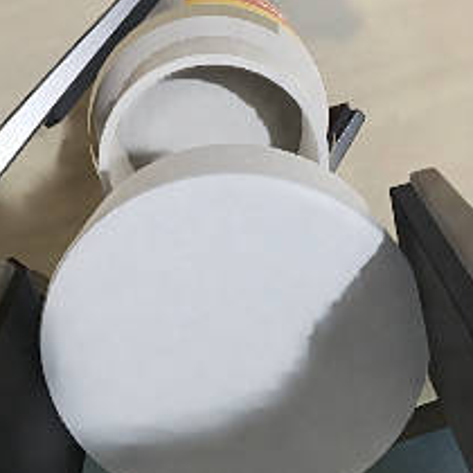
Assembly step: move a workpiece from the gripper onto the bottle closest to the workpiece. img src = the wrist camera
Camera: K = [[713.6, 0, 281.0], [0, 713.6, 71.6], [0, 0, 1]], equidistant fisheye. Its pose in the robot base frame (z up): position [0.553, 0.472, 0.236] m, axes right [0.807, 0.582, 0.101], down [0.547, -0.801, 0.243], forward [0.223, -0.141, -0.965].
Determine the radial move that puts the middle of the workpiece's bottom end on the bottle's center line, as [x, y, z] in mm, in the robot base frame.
[-6.9, 5.6, 0.0]

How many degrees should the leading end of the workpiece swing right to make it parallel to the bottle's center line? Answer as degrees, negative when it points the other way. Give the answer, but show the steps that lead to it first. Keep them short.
Leading end at (234, 308)
10 mm back along its center line: (234, 334)
If it were straight, that would be at (238, 345)
The difference has a component of 2.4 px left
At about 7.01 px/mm, that's 2.4 / 7.01 = 0.3 mm
Its rear end leans asin(0.3 / 10) = 2° that way, so its leading end points right
So: -2

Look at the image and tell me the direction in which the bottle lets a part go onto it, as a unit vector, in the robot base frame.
[0.00, 0.00, -1.00]

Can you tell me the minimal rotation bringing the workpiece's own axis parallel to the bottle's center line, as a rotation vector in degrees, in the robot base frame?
[7, 8, 0]

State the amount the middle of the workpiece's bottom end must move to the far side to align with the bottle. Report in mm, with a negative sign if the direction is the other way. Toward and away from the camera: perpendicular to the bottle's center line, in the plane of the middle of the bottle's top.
-8.6

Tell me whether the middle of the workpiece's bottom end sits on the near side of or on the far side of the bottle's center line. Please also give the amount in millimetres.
Far side, 8.6 mm

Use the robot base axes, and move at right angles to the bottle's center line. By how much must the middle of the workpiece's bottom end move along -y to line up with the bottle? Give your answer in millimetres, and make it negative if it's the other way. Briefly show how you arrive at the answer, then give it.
Move right ≈ -2.2 mm, along [0.80, 0.60, 0.00]
Move to the far side ≈ -8.6 mm, along [0.60, -0.80, 0.00]
y: -2.2 × 0.6 + -8.6 × -0.8 = 5.6 mm
So: -5.6

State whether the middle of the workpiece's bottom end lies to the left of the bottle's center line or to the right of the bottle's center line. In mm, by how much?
Right, 2.2 mm

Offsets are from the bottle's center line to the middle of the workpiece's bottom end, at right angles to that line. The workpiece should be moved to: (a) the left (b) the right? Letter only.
a

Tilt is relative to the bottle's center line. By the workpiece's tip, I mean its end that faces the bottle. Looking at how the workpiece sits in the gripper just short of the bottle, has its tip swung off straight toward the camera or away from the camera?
Its tip has swung 10° away from the camera.

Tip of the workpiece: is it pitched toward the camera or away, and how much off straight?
Away, 10°

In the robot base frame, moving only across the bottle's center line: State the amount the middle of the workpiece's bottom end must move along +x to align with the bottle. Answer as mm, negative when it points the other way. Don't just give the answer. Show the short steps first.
Move right ≈ -2.2 mm, along [0.80, 0.60, 0.00]
Move to the far side ≈ -8.6 mm, along [0.60, -0.80, 0.00]
x: -2.2 × 0.8 + -8.6 × 0.6 = -6.9 mm
So: -6.9
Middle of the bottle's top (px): (214, 168)
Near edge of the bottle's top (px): (208, 53)
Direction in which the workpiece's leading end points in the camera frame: [-0.06, -0.07, 1.00]
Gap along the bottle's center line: 38.0 mm
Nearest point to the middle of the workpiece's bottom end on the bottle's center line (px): (217, 261)
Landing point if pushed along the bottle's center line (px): (227, 206)
